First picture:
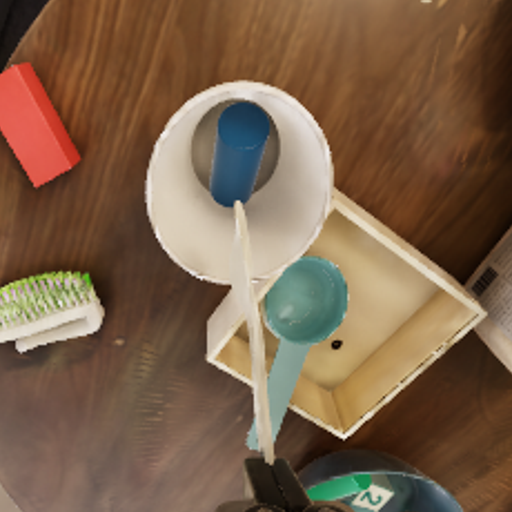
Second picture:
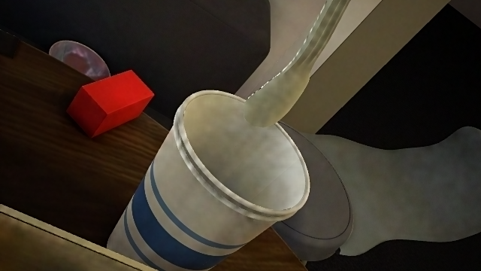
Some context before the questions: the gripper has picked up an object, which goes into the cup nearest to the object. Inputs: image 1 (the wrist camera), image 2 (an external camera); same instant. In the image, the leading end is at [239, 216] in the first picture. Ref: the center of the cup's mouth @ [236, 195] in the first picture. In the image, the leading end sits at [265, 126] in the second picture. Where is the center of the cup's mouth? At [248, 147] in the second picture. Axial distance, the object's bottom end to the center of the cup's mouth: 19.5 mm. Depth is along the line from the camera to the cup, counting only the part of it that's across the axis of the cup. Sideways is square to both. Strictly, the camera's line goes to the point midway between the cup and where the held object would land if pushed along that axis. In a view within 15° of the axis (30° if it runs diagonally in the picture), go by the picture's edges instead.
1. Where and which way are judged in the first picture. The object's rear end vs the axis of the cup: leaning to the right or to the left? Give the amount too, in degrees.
5 degrees right
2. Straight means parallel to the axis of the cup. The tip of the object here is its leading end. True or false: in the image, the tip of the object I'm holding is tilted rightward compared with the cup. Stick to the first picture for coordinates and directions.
False
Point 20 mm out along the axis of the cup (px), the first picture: [238, 207]
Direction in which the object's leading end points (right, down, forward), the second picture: [-0.29, 0.53, 0.80]
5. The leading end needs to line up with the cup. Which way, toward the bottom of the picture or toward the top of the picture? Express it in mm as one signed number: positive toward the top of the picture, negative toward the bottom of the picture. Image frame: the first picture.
+3.8
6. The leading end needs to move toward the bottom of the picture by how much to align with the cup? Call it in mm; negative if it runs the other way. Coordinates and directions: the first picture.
-3.8
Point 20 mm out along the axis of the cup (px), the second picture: [269, 124]
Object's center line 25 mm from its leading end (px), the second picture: [281, 99]
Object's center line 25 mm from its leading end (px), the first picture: [244, 255]
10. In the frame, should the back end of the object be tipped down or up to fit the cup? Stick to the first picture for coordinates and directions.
up
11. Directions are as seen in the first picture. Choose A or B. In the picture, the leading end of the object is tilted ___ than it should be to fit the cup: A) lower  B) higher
B
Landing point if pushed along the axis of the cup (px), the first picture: [238, 204]
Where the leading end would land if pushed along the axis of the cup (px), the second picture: [244, 148]
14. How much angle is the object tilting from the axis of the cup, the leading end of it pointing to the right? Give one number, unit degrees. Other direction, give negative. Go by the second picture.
+7
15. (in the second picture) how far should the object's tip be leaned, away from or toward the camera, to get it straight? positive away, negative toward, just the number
-22°
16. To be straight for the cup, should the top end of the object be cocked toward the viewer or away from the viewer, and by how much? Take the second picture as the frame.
Away from the viewer, 22°
